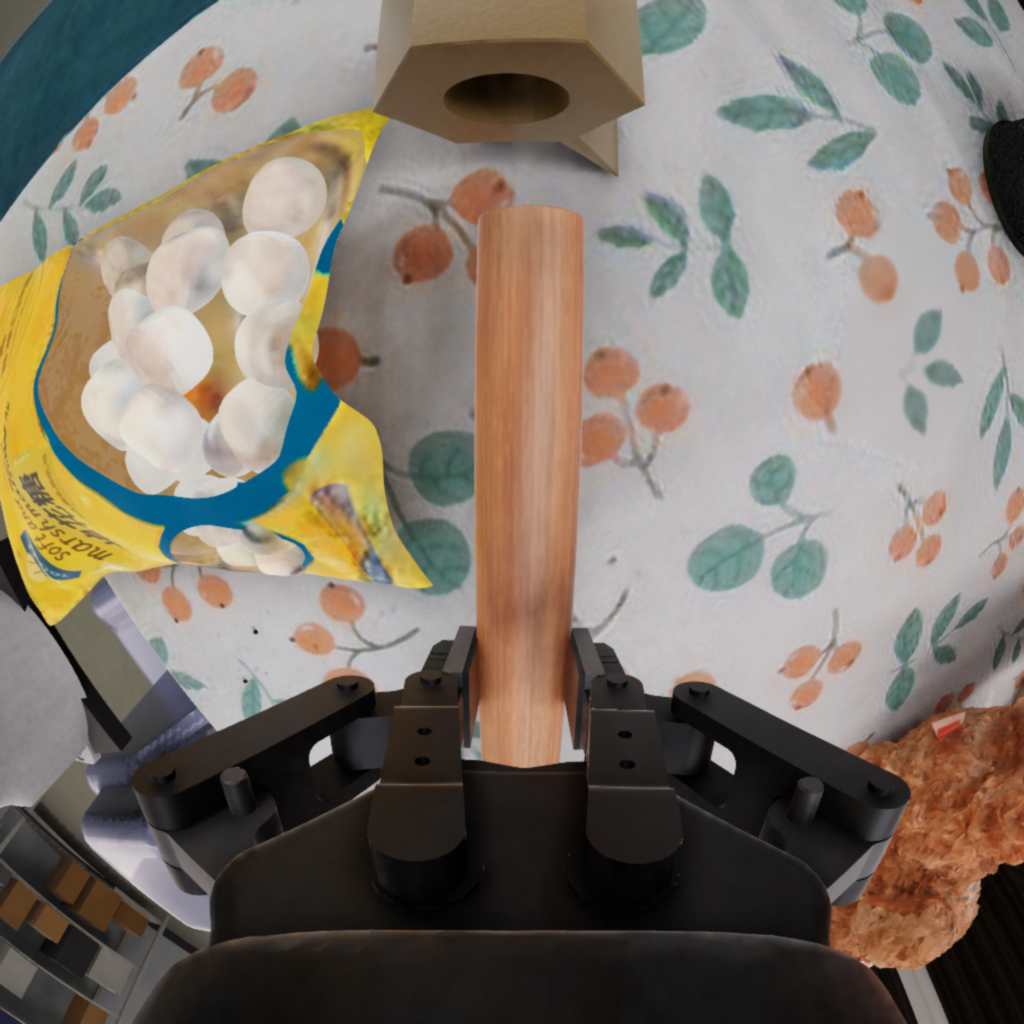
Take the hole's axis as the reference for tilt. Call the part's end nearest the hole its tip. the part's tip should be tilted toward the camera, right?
yes
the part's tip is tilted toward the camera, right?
no
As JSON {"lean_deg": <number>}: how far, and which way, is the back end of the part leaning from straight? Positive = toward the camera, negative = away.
{"lean_deg": 2}
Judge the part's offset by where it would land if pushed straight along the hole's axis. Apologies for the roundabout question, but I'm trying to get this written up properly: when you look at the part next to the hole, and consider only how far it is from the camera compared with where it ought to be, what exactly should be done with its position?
Move it closer to the camera
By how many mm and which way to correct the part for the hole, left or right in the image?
6 mm left
